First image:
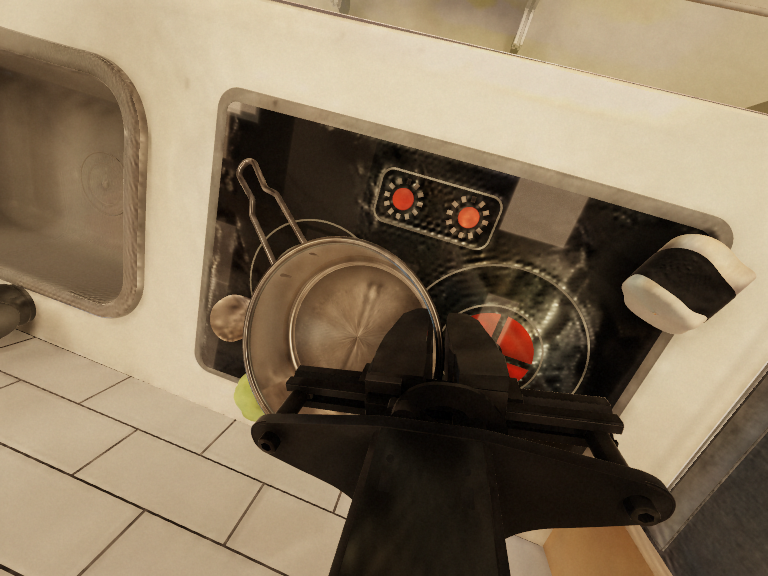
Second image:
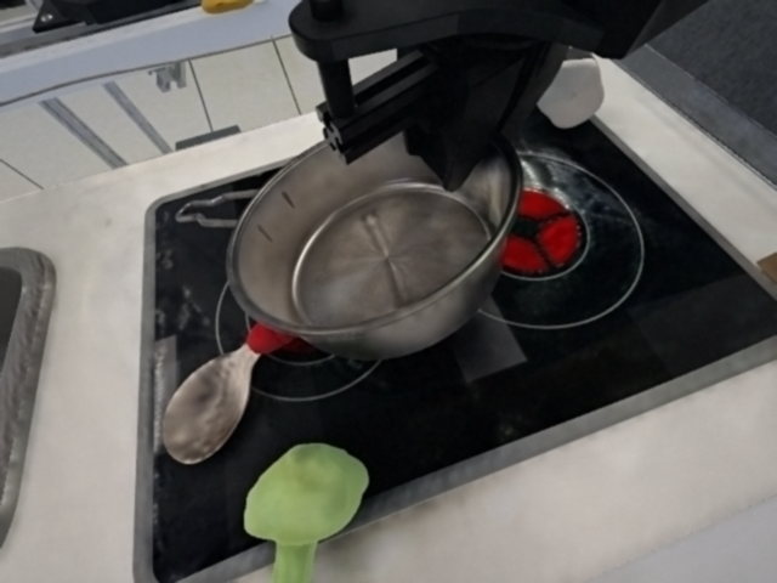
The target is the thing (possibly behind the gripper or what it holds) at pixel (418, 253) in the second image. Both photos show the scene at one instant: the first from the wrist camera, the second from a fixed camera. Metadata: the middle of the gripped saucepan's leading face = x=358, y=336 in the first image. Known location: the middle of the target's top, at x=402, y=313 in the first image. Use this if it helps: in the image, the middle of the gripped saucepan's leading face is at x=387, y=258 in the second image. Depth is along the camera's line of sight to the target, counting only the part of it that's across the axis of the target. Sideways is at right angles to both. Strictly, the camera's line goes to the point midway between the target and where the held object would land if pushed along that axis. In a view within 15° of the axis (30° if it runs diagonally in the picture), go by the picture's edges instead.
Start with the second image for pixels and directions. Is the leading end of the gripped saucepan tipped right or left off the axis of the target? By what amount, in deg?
13° right
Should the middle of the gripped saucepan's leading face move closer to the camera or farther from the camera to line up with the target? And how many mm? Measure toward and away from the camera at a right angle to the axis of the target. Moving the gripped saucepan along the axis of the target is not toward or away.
17.4 mm farther
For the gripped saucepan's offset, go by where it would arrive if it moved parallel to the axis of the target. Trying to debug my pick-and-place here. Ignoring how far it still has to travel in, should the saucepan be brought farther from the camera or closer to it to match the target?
Farther
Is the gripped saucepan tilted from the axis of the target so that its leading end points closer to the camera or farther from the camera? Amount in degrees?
9° closer
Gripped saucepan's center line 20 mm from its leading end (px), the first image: x=343, y=342
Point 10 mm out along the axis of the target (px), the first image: x=400, y=319
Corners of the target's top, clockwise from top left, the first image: x=228, y=95, x=726, y=233, x=553, y=502, x=200, y=364
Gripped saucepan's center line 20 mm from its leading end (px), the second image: x=370, y=222
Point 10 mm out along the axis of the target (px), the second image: x=418, y=241
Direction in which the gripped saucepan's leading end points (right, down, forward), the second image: [0.30, 0.54, 0.79]
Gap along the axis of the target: 24.3 mm
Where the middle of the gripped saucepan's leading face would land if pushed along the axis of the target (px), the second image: x=391, y=285
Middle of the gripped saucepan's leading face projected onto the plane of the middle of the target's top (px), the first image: x=368, y=321
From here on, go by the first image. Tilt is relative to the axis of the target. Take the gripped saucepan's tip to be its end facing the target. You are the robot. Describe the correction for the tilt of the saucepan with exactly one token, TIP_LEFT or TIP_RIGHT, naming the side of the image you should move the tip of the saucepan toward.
TIP_LEFT
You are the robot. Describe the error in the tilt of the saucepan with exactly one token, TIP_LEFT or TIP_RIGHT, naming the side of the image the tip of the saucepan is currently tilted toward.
TIP_RIGHT
